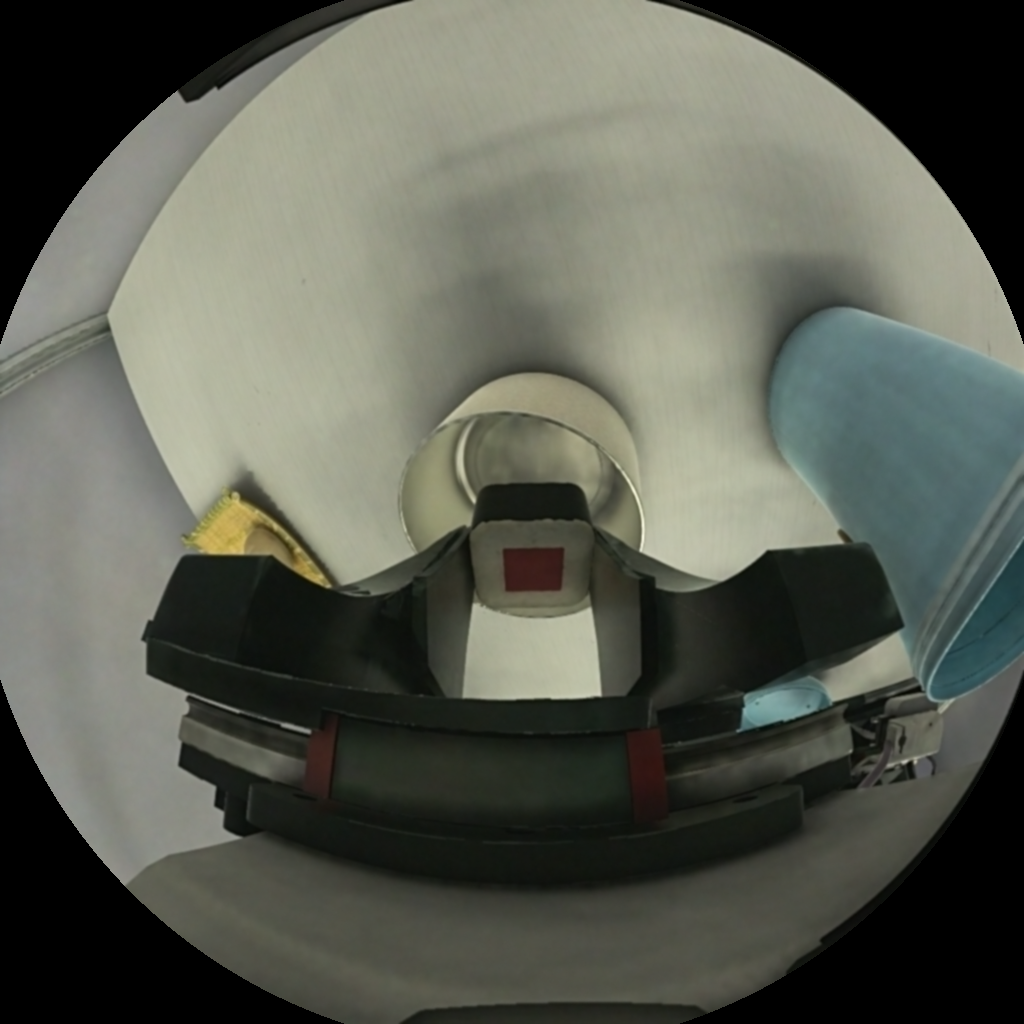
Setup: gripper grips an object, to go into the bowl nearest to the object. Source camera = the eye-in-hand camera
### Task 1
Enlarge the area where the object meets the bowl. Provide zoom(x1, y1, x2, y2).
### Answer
zoom(210, 130, 790, 710)
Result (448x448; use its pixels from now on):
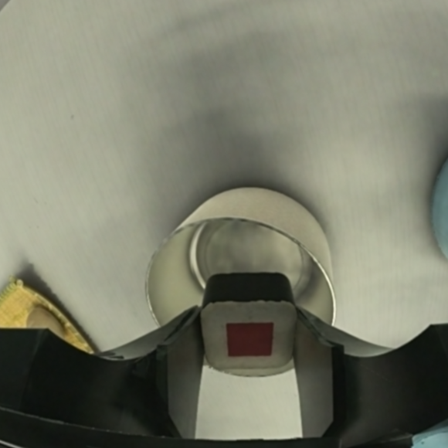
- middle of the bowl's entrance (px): [234, 312]
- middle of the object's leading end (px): [248, 306]
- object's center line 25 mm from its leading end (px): [249, 339]
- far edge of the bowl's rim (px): [216, 369]
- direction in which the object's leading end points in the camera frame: [0.02, -0.56, 0.83]
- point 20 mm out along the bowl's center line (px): [226, 336]

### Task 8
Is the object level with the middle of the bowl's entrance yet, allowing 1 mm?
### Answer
no
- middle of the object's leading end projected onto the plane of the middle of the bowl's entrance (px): [251, 296]
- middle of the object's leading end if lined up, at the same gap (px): [231, 322]
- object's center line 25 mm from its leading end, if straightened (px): [237, 339]

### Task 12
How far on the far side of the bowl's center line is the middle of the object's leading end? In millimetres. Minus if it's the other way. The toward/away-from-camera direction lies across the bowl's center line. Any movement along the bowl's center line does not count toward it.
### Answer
-14.6

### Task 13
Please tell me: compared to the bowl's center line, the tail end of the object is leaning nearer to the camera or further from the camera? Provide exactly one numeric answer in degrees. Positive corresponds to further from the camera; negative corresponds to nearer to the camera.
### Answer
-4

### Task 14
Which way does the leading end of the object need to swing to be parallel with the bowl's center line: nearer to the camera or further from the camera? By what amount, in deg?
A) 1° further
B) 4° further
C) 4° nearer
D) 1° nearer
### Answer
C

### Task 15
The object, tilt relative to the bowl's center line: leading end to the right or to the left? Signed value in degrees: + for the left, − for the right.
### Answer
11

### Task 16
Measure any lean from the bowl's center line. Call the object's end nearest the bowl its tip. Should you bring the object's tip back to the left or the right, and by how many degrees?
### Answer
The right, 11°

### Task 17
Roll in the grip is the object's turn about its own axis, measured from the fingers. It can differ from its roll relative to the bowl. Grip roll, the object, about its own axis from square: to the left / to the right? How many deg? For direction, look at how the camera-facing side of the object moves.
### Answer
right, 1°
